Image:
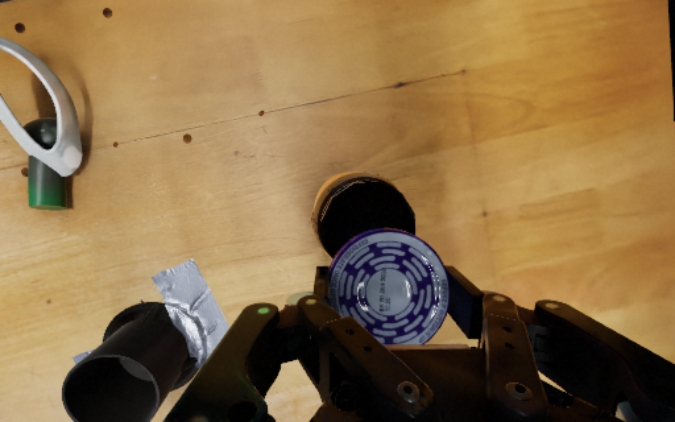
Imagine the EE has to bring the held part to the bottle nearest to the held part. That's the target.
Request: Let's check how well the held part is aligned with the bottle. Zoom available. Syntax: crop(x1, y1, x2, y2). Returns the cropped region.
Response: crop(190, 112, 500, 422)
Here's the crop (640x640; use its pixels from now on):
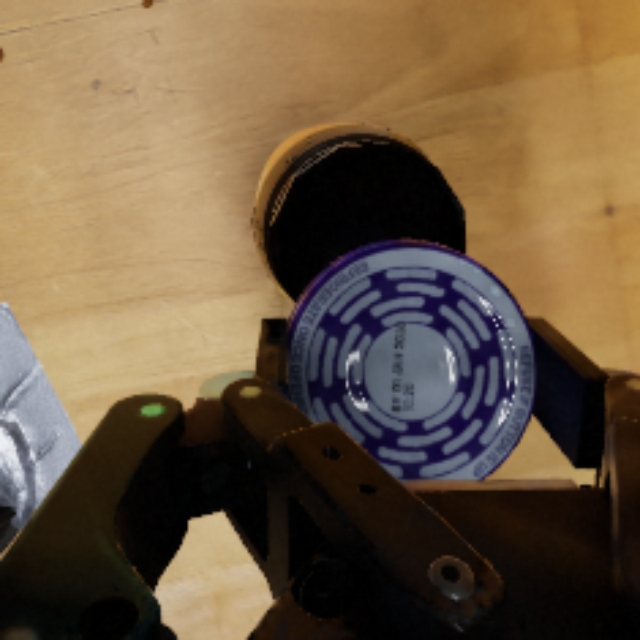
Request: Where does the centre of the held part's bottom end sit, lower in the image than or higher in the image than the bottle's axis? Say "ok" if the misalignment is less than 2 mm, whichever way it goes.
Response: Lower
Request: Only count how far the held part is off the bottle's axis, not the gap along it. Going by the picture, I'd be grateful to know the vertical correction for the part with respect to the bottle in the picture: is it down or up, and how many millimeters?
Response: Up, 28.4 mm
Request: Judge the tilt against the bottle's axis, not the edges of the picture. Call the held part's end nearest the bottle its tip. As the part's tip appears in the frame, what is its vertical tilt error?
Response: Tip tilted down
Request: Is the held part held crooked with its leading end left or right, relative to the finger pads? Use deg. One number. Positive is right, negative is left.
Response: 1.1
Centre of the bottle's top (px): x=370, y=243
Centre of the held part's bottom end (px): x=404, y=364
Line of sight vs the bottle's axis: 15.0°
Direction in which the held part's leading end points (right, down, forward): [-0.03, 0.05, 1.00]
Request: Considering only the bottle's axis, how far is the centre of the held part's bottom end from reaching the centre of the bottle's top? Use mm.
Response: Can't tell exactly when looking along the axis: about 15 to 34 mm. A side view would settle it.
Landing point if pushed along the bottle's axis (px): x=387, y=334
